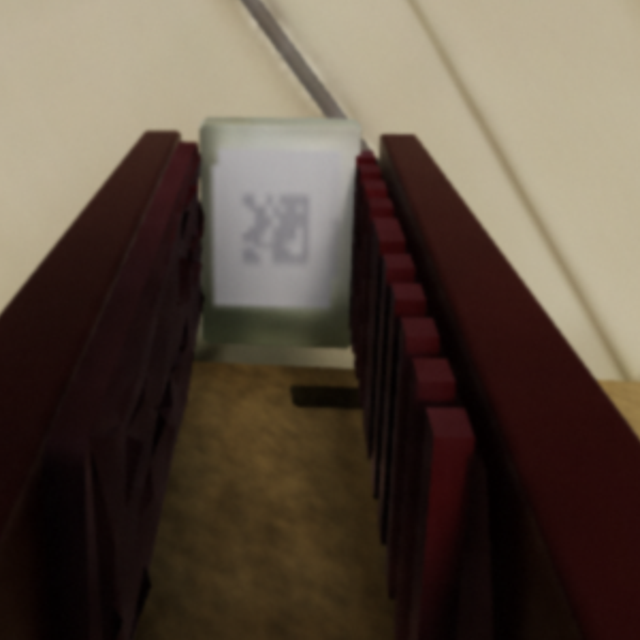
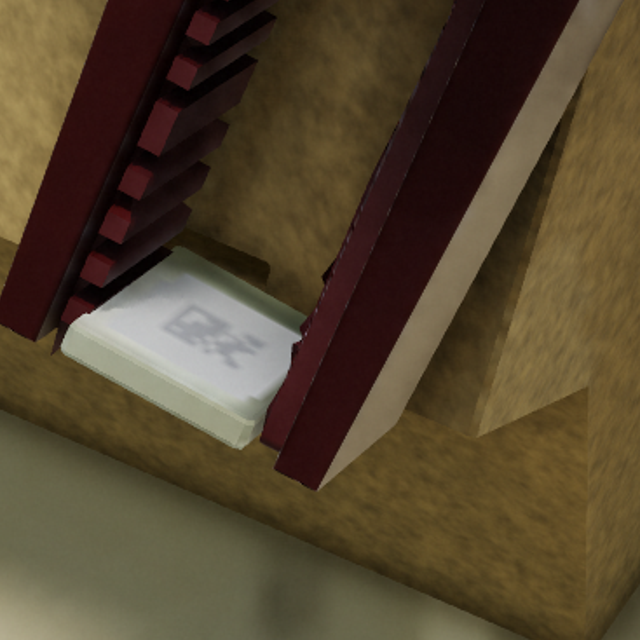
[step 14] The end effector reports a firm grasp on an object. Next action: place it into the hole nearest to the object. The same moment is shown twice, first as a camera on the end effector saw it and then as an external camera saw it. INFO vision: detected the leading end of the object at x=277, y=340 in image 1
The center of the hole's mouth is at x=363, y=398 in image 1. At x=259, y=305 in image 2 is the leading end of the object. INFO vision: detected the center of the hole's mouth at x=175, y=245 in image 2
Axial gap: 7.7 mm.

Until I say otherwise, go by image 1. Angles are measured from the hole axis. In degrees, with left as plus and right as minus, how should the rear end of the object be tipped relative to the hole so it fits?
-8°
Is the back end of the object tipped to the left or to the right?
left
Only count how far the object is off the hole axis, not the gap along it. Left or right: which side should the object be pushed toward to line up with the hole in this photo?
right
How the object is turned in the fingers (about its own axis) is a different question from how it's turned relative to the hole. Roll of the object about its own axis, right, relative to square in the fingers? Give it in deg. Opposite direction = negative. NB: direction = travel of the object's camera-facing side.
-1
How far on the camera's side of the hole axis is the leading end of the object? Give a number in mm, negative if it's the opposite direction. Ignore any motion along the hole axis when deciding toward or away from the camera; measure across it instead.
+4.3
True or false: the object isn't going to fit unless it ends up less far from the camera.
False
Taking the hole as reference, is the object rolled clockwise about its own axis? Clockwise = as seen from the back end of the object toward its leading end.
yes
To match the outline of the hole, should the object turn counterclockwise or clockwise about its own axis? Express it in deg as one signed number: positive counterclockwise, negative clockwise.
+9
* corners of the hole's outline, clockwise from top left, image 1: x=288, y=384, x=427, y=390, x=438, y=412, x=293, y=406
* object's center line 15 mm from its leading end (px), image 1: x=279, y=217
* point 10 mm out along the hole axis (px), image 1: x=378, y=324
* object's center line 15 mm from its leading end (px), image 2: x=199, y=352
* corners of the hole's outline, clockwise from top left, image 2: x=90, y=187, x=272, y=264, x=260, y=304, x=79, y=228
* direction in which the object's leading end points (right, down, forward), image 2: [0.28, -0.25, 0.93]
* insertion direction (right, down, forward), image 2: [0.39, -0.18, 0.91]
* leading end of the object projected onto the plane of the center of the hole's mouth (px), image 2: x=299, y=289
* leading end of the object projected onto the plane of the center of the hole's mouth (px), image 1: x=267, y=399
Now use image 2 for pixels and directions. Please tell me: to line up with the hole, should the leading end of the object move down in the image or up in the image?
up
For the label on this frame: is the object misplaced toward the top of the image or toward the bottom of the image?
Bottom
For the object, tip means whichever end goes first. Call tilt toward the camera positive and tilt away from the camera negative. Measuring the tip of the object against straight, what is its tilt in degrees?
-4°
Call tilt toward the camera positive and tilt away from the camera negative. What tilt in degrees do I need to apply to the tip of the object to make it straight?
+4°
